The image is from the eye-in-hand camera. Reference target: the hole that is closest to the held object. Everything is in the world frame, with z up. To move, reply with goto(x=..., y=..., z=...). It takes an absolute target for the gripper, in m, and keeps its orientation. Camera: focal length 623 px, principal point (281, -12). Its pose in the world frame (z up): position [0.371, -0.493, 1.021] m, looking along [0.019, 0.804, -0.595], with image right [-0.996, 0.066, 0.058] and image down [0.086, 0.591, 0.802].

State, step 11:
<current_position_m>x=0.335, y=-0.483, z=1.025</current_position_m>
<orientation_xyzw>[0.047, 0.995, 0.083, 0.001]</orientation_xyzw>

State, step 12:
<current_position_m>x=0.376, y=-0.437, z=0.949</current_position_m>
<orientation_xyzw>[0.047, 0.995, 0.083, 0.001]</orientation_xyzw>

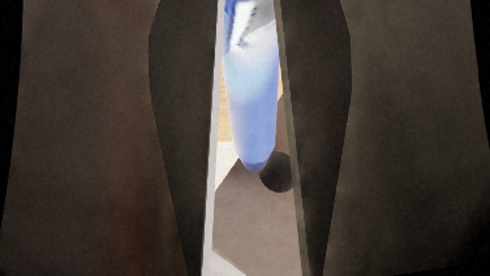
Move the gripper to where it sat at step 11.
goto(x=0.335, y=-0.483, z=1.025)
